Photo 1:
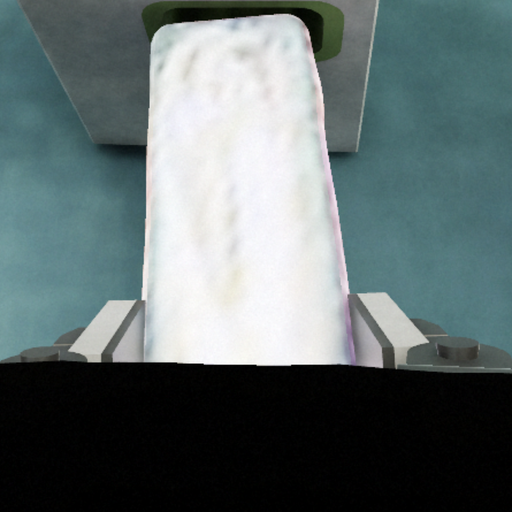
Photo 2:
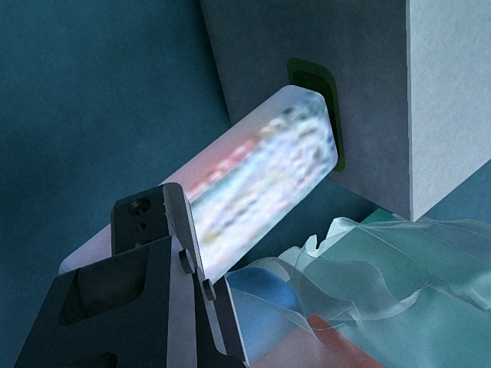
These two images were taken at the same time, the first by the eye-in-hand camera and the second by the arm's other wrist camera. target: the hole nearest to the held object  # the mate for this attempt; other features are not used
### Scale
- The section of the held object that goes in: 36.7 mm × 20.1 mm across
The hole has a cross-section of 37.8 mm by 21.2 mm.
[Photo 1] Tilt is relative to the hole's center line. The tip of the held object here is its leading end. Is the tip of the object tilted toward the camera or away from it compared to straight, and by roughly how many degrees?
Away from the camera, 5°
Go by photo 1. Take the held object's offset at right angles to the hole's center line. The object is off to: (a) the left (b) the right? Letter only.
a
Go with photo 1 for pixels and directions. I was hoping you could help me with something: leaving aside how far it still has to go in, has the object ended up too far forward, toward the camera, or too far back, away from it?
forward
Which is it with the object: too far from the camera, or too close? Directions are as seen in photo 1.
Too close to the camera, 5.4 mm.
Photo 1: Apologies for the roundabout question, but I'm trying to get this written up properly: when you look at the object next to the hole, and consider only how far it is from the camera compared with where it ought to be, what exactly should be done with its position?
Move it farther from the camera
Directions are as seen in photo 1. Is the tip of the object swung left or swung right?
It's swung left.
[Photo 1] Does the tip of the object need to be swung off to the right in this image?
Yes.
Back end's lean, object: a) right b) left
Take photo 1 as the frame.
a
